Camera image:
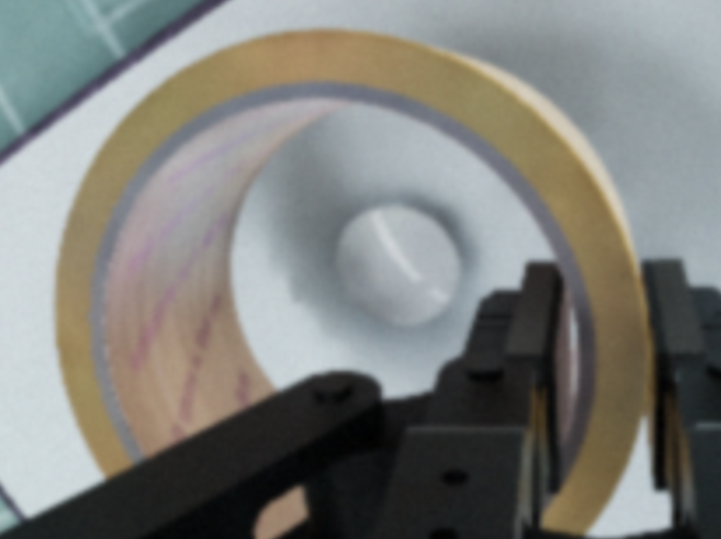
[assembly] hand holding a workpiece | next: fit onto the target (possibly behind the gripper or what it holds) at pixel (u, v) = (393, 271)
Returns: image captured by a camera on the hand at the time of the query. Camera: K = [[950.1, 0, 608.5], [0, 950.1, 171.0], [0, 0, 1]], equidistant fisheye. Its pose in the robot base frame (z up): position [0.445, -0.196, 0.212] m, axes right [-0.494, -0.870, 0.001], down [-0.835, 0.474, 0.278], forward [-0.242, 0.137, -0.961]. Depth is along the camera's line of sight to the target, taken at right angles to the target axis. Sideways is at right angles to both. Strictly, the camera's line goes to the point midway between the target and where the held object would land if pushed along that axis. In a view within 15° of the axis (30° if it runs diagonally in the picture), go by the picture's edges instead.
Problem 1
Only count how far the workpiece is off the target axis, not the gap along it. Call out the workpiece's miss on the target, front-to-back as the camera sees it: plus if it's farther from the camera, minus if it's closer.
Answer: -7.6 mm

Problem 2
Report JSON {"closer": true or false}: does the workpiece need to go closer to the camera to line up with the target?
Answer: {"closer": false}

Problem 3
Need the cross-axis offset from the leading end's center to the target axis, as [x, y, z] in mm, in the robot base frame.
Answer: [-1.6, 7.8, 0.0]

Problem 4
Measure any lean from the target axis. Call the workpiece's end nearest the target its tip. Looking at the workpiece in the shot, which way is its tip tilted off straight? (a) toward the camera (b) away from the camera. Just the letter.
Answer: b

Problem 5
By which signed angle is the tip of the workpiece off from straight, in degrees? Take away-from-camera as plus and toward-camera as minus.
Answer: +10°

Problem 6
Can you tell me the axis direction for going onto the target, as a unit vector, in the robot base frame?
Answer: [0.00, 0.00, -1.00]

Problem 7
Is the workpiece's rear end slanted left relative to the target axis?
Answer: Yes

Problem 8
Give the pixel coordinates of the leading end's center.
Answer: (401, 282)

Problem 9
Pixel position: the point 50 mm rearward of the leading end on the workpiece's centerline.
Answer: (335, 345)

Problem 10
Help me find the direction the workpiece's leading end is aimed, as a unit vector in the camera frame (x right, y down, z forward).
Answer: [-0.01, -0.08, 1.00]

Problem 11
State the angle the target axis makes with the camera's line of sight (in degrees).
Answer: 26°

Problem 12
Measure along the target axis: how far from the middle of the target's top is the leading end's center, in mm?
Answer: 18.3 mm

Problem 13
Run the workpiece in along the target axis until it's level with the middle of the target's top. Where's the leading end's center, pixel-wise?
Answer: (418, 250)

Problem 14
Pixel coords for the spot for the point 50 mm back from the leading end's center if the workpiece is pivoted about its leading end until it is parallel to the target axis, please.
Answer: (338, 405)

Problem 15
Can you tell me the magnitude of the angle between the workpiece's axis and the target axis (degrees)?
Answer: 12°
